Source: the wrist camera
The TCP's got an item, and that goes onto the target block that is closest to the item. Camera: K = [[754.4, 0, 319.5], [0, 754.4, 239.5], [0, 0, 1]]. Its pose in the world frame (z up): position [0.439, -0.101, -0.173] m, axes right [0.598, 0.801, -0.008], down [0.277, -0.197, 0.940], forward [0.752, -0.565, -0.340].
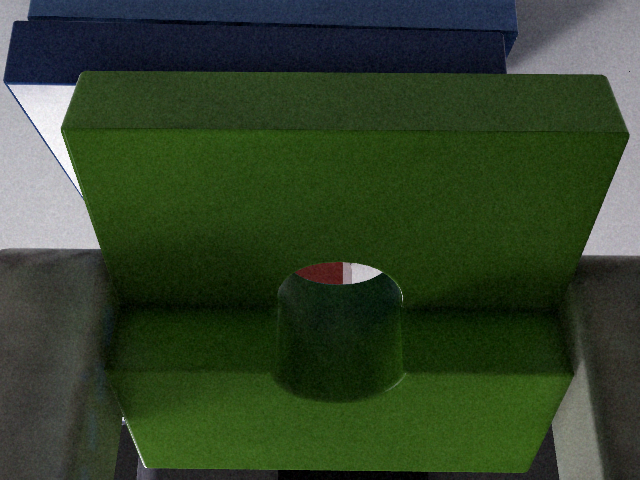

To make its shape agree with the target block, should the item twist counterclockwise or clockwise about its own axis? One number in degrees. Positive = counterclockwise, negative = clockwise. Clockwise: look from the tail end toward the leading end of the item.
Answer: -2
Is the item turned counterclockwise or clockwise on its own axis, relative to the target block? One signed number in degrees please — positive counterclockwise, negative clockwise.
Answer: 2
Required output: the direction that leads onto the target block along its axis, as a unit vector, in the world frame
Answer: [0.00, 0.00, -1.00]
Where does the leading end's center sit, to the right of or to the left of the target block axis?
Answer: right
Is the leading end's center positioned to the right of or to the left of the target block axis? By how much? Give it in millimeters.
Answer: 11.4 mm right
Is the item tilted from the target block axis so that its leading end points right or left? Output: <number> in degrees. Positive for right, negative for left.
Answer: 1
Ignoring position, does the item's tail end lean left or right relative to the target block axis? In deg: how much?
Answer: 1 deg left
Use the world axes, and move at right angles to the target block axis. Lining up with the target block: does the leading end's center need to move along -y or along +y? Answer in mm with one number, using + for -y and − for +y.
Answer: 23.4
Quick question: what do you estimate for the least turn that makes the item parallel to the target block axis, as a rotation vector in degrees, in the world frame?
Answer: [12, 17, 0]
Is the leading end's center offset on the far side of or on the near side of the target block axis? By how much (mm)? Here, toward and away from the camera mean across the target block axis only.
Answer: 23.1 mm to the near side
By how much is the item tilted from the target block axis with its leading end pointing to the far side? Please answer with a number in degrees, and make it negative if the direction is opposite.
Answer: 21
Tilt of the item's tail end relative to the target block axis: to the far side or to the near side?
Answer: near side
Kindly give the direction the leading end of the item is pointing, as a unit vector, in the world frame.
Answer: [0.29, -0.21, -0.93]
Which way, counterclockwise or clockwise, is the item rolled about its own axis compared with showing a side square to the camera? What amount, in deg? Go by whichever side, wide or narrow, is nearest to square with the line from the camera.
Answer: 1 deg clockwise
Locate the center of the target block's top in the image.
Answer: (266, 190)
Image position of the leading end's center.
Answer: (338, 246)
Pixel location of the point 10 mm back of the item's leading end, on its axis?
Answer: (338, 304)
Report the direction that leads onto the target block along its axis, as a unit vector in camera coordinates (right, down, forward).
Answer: [0.01, -0.94, 0.34]
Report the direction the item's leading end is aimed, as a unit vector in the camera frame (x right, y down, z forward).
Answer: [0.01, -0.75, 0.66]
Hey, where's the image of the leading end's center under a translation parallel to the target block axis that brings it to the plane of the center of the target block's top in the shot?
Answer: (338, 130)
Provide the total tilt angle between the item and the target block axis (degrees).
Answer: 21
